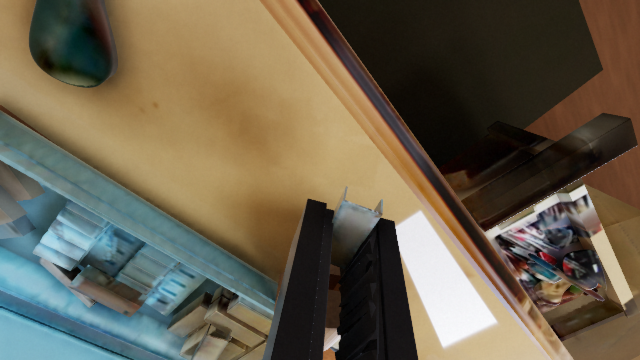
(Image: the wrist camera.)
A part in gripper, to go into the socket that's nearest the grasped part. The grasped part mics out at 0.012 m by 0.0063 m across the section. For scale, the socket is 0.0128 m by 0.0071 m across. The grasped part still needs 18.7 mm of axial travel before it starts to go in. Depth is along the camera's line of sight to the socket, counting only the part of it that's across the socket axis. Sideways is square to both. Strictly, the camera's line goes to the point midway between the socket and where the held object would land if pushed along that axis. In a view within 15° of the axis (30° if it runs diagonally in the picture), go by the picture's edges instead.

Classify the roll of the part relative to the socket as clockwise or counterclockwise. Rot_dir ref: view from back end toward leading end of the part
Clockwise
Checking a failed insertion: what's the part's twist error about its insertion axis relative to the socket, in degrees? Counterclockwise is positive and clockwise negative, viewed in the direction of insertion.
-10°
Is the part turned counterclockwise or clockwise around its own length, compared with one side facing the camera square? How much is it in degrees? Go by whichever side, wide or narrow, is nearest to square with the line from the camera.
Counterclockwise, 16°
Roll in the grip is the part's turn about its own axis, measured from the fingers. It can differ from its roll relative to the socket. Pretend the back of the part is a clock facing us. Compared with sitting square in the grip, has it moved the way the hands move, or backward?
It has moved the way the hands move, 7°.
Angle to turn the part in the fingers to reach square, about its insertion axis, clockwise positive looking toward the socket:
-7°
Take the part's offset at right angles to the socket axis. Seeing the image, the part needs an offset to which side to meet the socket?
The right
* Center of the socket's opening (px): [328, 281]
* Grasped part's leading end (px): [330, 256]
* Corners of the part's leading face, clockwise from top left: [317, 244], [346, 254], [344, 269], [313, 258]
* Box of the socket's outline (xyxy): [313, 271, 342, 291]
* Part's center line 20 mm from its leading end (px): [348, 225]
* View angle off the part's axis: 34°
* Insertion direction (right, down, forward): [-0.25, 0.71, 0.66]
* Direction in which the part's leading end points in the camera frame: [-0.26, 0.70, 0.66]
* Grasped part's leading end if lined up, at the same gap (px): [342, 259]
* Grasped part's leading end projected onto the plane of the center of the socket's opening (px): [318, 278]
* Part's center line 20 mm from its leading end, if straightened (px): [347, 225]
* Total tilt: 1°
